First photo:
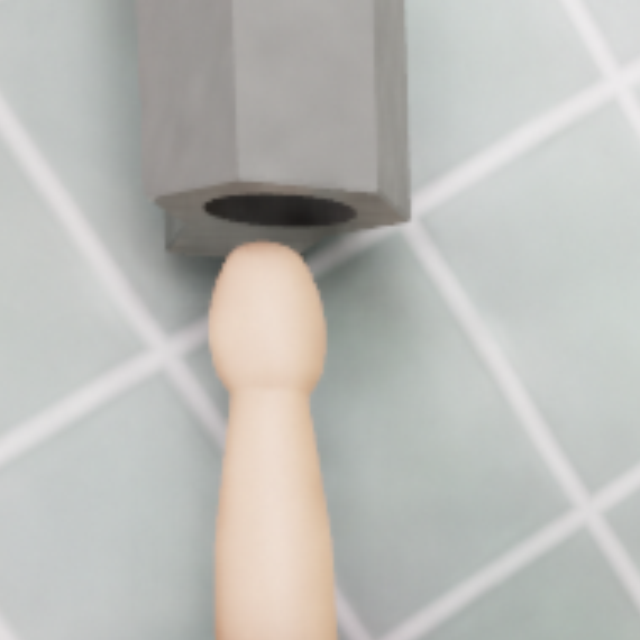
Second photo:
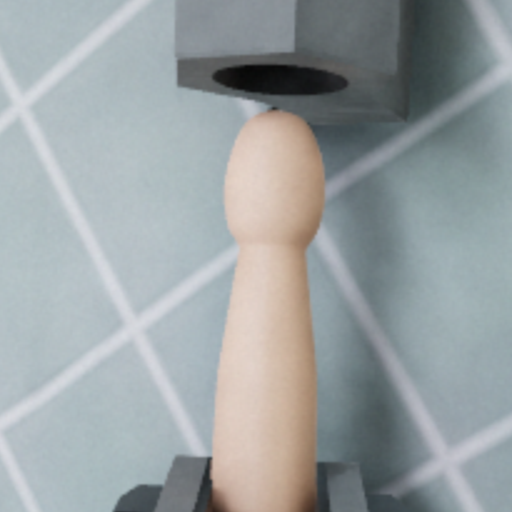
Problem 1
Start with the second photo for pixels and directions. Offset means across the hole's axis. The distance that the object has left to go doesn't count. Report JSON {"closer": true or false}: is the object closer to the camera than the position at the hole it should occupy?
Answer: {"closer": false}
